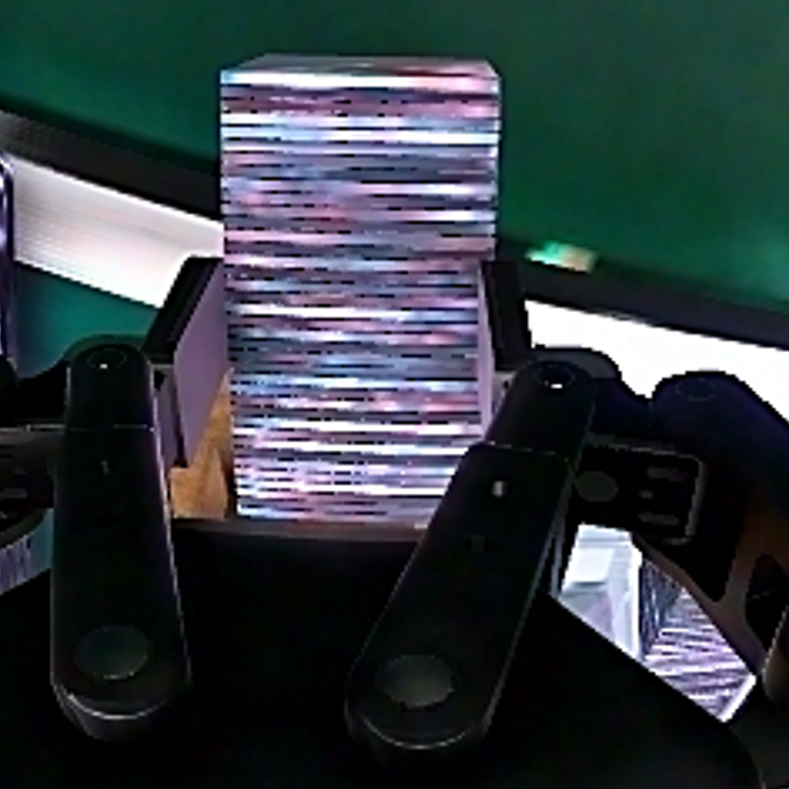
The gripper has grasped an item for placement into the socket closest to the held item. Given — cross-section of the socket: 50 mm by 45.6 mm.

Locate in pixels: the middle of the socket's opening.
x=305, y=524
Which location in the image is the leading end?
x=366, y=467
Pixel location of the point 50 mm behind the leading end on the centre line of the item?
x=365, y=253
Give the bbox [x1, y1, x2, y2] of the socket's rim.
[179, 442, 417, 613]
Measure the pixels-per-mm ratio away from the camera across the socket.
3.4
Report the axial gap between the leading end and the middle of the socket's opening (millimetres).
17.2 mm
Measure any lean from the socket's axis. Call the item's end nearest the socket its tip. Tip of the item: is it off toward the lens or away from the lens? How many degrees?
Toward the lens, 20.8°
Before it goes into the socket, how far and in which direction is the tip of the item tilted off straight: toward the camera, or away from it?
20.8° toward the camera
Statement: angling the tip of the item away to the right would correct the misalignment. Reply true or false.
true
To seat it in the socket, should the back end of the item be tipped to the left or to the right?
left
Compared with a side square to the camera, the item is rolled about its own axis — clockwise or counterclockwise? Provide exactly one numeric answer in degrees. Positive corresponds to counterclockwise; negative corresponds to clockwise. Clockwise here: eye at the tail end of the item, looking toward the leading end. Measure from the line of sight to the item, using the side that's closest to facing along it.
-3.9
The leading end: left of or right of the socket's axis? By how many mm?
right, 14.7 mm
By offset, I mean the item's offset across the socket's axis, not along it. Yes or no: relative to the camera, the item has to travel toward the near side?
Yes
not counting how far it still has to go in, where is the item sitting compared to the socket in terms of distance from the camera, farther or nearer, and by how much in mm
farther, 2.3 mm
